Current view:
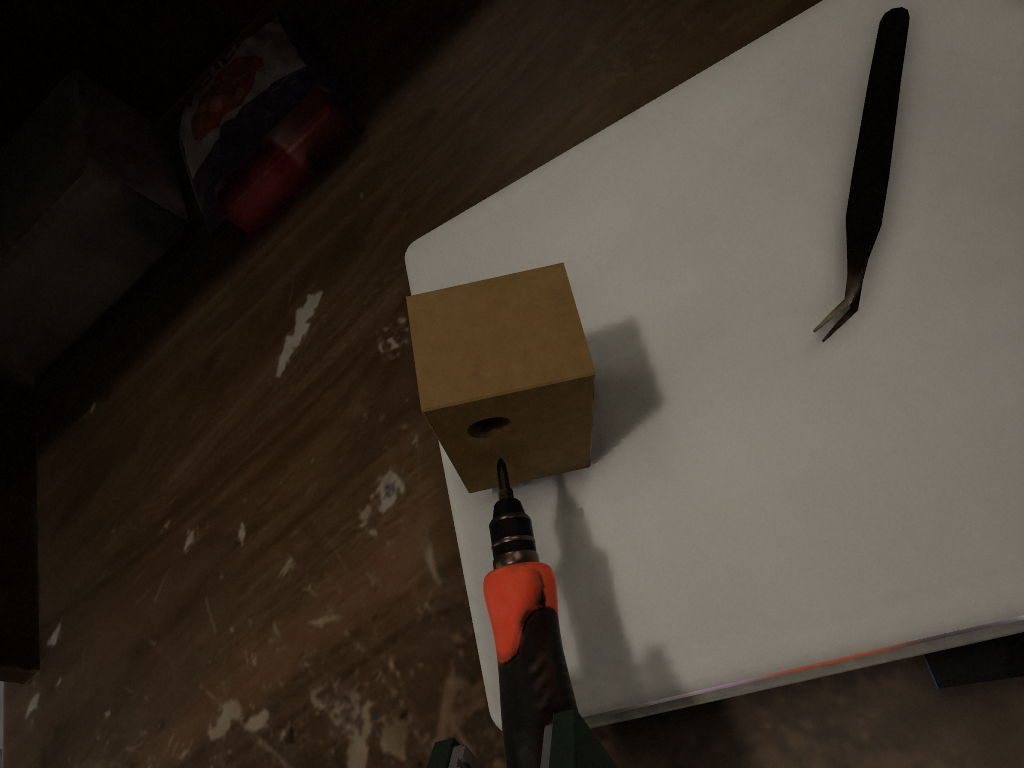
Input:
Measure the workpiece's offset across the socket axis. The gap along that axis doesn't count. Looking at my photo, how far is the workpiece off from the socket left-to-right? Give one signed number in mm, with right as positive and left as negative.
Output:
+1.0 mm
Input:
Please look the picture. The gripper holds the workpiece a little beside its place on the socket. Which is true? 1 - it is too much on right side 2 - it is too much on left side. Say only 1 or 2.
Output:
1
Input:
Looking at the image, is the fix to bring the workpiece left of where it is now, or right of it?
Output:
The fix is to bring it left.
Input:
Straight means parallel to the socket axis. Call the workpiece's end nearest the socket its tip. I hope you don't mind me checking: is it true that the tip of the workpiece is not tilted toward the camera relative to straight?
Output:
Yes
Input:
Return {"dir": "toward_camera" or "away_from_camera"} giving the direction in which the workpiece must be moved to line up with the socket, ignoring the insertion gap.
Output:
{"dir": "toward_camera"}
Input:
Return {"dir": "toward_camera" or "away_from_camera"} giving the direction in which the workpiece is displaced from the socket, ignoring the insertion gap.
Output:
{"dir": "away_from_camera"}
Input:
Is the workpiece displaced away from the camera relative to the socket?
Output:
Yes
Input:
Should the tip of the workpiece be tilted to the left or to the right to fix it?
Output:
The tip should be tilted to the left.
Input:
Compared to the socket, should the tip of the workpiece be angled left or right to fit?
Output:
Left.
